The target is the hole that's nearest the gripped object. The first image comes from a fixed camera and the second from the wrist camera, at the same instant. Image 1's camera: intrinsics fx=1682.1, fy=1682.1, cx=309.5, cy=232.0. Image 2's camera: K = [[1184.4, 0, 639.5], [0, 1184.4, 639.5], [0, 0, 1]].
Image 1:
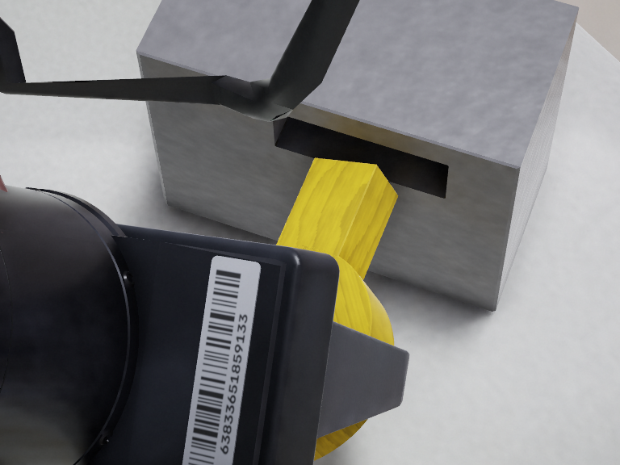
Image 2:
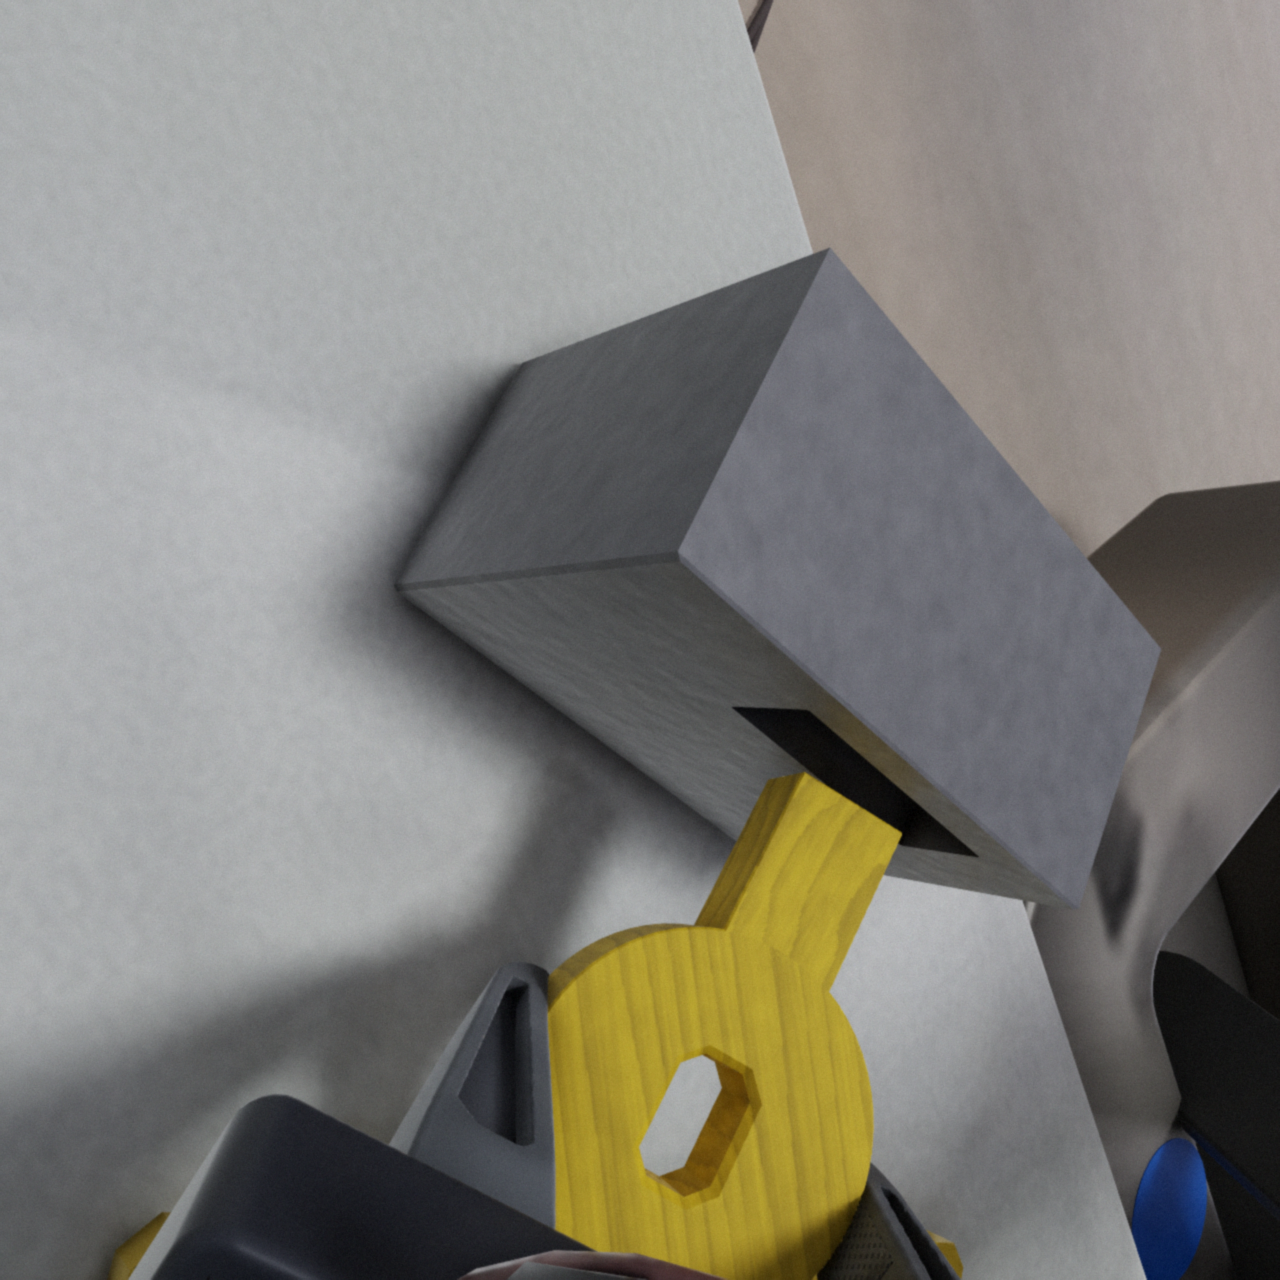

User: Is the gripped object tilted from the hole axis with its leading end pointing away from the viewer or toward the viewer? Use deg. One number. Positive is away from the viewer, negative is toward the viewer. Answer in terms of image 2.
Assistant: -2
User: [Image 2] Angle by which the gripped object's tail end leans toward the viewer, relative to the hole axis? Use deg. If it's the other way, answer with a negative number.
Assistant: -2
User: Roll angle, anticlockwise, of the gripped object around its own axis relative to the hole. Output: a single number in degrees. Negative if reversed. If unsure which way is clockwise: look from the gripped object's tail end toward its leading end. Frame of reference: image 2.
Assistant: +24
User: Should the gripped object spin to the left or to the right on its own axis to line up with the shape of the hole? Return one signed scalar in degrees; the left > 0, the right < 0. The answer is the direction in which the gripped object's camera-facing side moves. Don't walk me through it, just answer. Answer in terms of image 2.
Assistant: -24
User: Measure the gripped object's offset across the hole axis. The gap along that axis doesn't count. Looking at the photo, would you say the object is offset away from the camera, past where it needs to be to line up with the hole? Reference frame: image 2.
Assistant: Yes
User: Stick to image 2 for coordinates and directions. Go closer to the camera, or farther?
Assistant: Closer.
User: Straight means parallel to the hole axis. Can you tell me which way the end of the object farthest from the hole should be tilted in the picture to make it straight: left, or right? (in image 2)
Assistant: Right
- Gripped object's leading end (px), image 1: [356, 176]
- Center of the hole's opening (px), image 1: [359, 155]
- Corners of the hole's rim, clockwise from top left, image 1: [272, 111], [448, 165], [445, 198], [274, 146]
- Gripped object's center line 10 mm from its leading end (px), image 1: [341, 210]
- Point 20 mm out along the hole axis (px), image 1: [330, 223]
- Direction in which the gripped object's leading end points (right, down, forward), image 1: [0.37, -0.85, 0.39]
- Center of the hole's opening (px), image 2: [859, 784]
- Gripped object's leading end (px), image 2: [833, 804]
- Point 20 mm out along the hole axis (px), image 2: [809, 906]
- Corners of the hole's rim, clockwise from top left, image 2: [730, 706], [808, 709], [980, 857], [900, 845]
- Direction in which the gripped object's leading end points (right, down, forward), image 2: [0.47, -0.83, 0.30]
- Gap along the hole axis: 3.6 mm
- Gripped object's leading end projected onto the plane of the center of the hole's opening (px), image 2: [842, 784]
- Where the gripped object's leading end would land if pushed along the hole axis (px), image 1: [361, 164]
